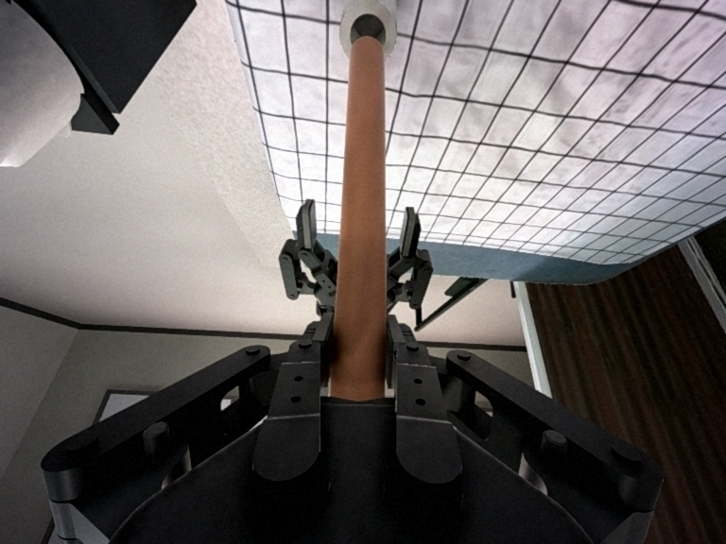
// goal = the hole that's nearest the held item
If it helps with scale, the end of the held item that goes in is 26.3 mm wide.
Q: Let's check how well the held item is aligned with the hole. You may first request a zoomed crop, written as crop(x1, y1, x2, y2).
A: crop(290, 0, 460, 170)
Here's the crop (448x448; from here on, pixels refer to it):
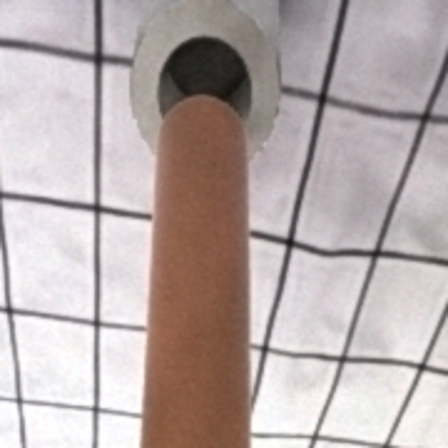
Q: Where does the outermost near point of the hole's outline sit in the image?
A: x=208, y=35
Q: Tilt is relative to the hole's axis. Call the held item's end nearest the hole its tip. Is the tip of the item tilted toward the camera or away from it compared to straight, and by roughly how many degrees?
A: Toward the camera, 8°
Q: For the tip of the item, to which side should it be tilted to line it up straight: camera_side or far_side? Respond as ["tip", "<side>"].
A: ["tip", "far_side"]
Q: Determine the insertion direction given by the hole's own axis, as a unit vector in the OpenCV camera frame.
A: [0.04, -0.89, 0.46]
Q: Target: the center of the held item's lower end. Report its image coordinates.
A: x=202, y=144
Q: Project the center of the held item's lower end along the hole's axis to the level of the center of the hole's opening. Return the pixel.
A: x=204, y=113
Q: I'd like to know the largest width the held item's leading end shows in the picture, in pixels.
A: 99
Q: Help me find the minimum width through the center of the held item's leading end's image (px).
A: 91
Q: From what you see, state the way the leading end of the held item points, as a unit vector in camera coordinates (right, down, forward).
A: [0.03, -0.94, 0.33]
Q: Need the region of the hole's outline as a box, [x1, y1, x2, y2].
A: [157, 36, 252, 151]
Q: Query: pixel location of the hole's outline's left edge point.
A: x=157, y=92
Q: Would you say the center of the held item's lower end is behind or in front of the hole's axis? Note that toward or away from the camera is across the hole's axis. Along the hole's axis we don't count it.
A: Behind
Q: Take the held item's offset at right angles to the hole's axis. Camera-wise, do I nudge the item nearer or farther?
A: nearer
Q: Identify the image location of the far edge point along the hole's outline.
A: x=201, y=151
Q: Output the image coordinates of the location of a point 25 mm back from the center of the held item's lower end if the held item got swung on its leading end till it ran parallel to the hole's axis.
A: x=198, y=194
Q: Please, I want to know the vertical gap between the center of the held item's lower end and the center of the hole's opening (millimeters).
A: 17.1
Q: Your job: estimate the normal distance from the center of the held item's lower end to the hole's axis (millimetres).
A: 3.9
